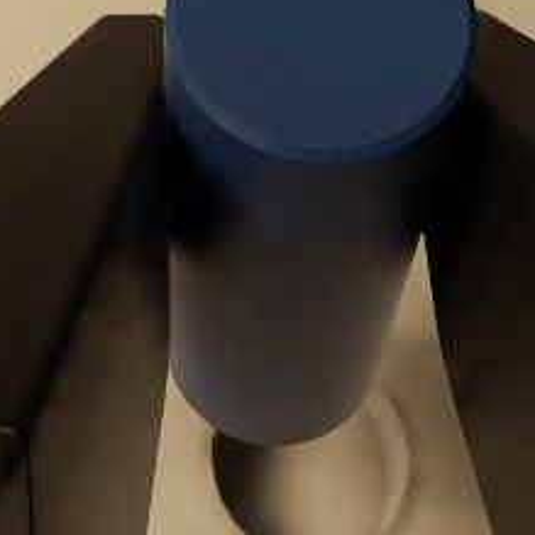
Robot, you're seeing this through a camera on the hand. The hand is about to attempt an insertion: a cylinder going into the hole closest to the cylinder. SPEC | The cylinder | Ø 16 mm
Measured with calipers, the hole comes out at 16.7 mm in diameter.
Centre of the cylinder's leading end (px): (272, 337)
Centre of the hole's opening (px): (309, 456)
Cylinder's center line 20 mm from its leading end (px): (288, 232)
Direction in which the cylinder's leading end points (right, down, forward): [-0.01, 0.57, 0.82]
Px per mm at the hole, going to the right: 11.5

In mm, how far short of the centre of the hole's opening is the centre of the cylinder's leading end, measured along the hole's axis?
Can't tell exactly when looking along the axis: probably 19 to 36 mm. A look from the side would help.
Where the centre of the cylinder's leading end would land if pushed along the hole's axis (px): (252, 395)

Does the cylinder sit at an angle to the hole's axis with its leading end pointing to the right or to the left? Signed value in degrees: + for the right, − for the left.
0.6

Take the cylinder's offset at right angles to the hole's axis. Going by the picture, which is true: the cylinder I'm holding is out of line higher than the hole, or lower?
higher

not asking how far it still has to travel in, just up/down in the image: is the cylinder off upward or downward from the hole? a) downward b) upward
b

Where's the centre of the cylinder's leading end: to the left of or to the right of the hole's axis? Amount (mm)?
Left, 5 mm

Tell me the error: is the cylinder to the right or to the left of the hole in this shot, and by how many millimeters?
To the left, 5 millimeters

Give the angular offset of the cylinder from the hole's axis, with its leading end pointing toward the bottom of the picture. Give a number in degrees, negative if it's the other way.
8.8
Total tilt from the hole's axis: 8.8°
